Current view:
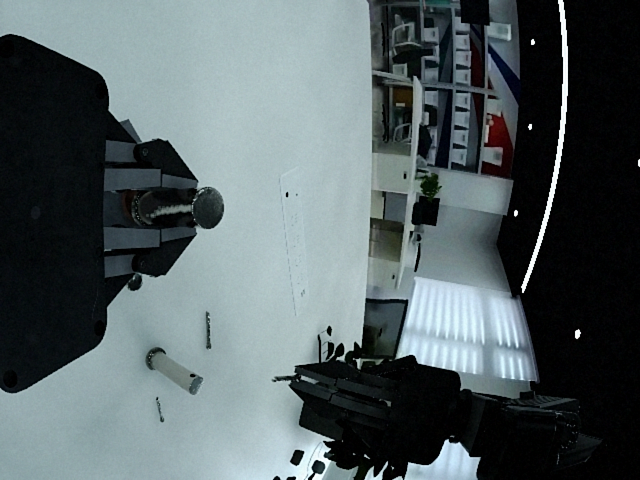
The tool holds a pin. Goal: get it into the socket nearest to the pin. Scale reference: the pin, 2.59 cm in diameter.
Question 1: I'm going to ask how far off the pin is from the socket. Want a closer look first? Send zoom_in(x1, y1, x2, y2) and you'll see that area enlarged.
zoom_in(70, 110, 260, 300)
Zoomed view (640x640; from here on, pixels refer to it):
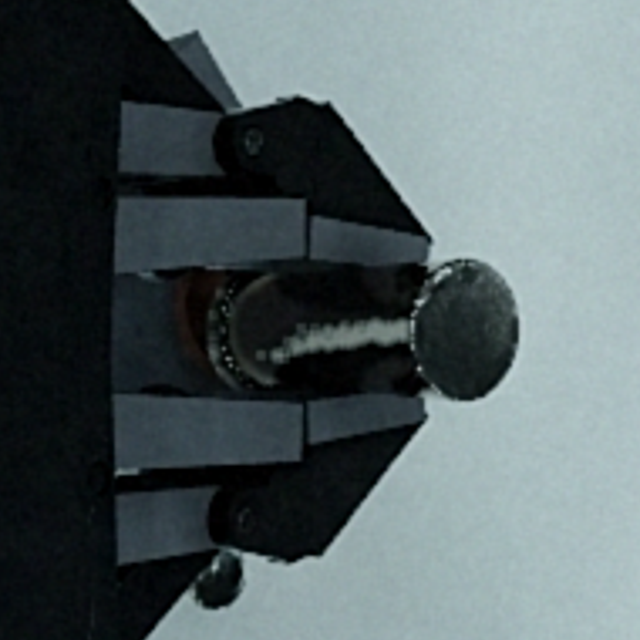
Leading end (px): (263, 328)
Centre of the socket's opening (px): (243, 300)
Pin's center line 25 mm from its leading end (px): (326, 329)
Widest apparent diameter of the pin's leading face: 138 px
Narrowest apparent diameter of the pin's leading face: 116 px
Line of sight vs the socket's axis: 31.4°
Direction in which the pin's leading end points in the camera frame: [-0.87, -0.09, 0.48]
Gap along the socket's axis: 1.3 cm
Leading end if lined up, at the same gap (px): (277, 304)
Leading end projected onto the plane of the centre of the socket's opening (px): (230, 323)
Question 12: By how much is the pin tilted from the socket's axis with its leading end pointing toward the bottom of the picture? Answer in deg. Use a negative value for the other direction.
4.1
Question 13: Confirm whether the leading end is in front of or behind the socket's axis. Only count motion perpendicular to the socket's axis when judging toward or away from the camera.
In front
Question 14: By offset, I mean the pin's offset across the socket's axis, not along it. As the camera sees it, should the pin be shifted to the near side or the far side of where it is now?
the far side
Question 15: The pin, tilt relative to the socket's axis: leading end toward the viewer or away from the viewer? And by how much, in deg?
7.0° away
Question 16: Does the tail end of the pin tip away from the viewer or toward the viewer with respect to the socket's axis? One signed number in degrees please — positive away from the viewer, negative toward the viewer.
-7.0
